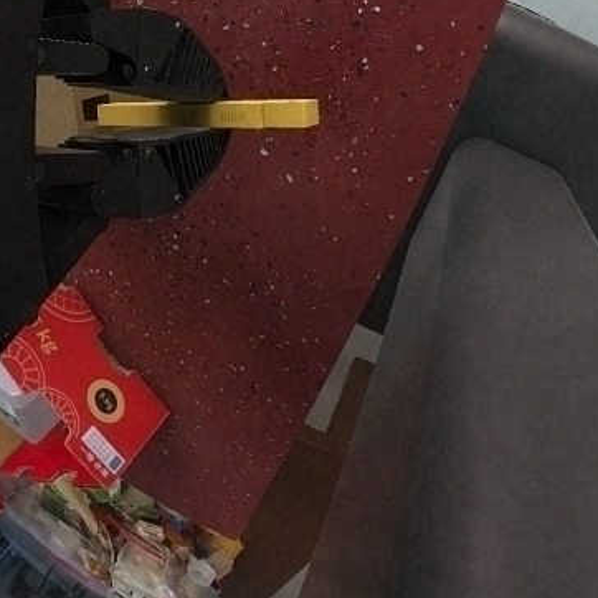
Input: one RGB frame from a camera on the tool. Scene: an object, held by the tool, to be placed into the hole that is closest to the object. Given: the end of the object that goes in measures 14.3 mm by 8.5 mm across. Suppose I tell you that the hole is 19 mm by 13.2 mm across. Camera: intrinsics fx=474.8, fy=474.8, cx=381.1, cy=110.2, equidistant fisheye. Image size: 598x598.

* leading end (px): (108,113)
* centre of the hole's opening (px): (97,110)
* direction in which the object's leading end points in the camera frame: [-0.96, 0.00, 0.28]
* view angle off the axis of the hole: 45°
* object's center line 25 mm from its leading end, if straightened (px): (149,112)
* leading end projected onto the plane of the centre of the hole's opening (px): (97,113)
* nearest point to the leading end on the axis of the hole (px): (108,110)
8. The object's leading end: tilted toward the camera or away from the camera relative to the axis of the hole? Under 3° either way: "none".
away
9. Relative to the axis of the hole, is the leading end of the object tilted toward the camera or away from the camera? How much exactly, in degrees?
6° away
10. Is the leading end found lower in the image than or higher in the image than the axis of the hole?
lower
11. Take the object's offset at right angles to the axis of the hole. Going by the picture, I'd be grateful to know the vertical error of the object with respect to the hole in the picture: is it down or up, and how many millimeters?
Down, 1.3 mm
